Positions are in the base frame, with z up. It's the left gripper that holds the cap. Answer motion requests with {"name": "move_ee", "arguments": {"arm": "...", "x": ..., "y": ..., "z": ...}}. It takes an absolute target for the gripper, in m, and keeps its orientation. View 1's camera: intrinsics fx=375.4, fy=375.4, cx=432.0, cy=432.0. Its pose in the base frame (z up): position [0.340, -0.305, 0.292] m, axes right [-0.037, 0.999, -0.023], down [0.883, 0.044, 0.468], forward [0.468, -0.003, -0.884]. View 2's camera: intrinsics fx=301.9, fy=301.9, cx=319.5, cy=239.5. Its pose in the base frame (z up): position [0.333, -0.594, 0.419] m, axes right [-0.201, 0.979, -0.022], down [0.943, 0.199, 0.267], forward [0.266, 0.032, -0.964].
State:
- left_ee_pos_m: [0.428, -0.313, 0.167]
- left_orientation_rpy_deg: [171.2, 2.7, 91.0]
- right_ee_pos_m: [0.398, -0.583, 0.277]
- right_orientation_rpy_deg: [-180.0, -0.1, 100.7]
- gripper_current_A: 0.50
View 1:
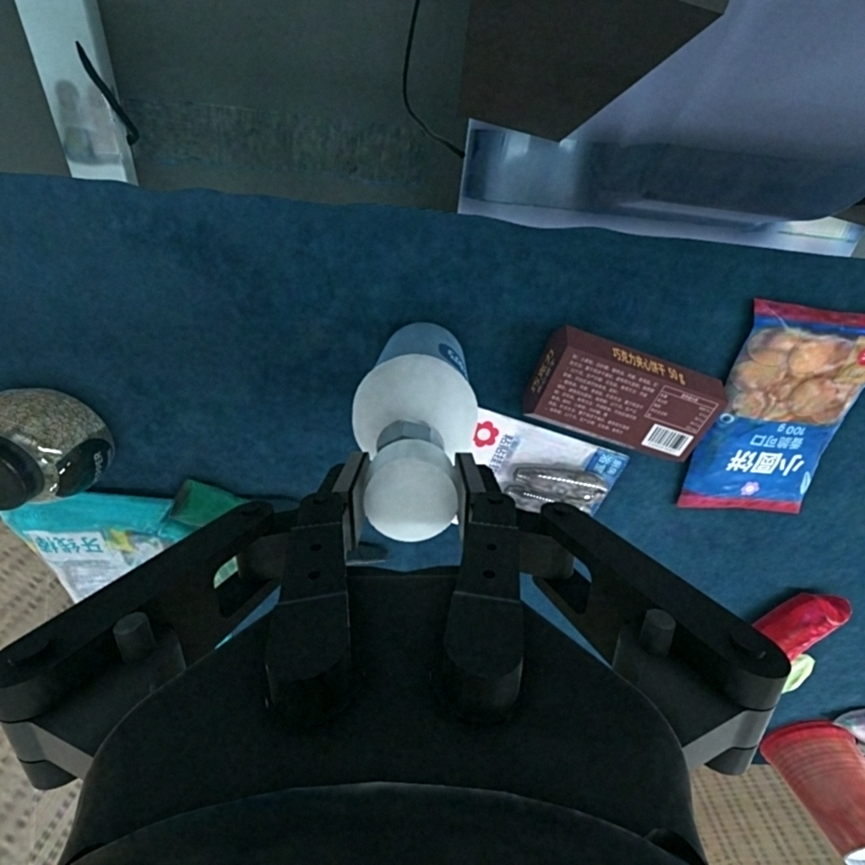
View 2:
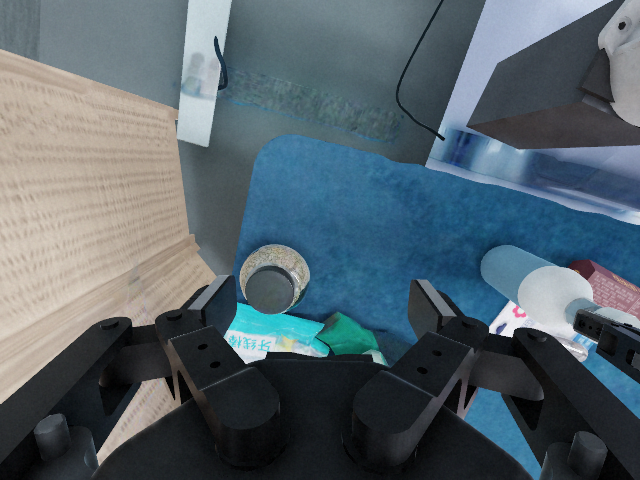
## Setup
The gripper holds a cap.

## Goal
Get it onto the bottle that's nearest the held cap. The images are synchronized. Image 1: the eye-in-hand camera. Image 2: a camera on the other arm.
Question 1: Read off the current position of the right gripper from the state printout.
[0.398, -0.583, 0.277]

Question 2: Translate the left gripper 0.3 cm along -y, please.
{"name": "move_ee", "arguments": {"arm": "left", "x": 0.428, "y": -0.316, "z": 0.167}}

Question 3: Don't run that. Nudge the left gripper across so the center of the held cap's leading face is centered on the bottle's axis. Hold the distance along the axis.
{"name": "move_ee", "arguments": {"arm": "left", "x": 0.428, "y": -0.315, "z": 0.167}}
